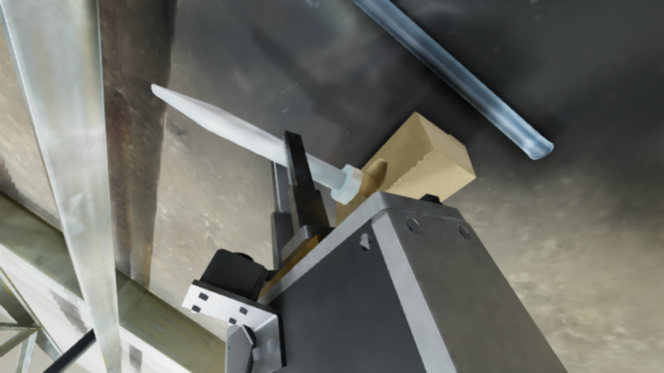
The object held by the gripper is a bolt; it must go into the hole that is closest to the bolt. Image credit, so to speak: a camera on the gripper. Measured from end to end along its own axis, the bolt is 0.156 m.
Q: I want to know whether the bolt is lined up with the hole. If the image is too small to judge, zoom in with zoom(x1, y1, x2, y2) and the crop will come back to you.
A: zoom(170, 20, 430, 280)
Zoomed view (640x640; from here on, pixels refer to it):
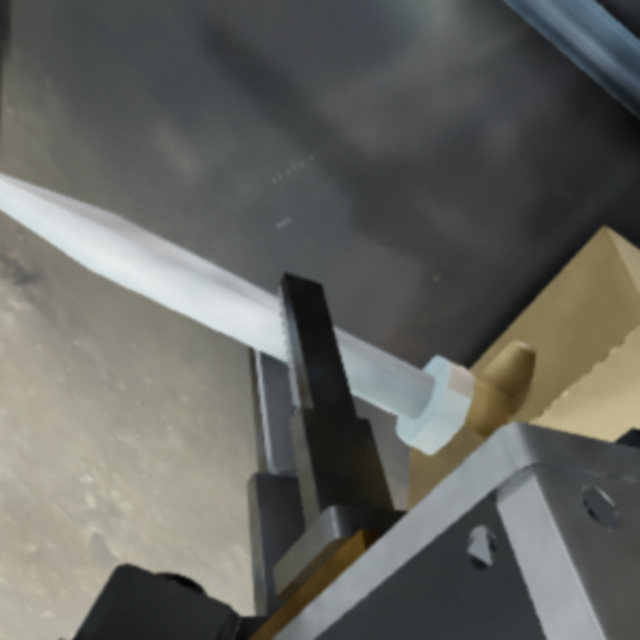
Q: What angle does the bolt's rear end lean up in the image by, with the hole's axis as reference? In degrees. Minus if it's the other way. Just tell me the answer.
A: -1
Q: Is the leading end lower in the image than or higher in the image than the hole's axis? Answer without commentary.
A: lower
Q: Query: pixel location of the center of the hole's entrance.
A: [498, 389]
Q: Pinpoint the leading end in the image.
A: [449, 412]
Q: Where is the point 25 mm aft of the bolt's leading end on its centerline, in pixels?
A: [388, 382]
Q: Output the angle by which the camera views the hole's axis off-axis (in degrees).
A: 64°
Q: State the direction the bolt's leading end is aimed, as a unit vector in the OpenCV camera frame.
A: [0.85, 0.41, 0.33]
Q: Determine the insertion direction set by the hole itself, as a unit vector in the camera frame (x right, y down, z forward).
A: [0.85, 0.43, 0.32]
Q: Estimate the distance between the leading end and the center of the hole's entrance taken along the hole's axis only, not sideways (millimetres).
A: 12 mm
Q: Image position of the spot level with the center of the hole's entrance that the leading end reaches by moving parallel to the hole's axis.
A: [477, 427]
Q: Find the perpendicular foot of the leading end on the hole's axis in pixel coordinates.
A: [470, 374]
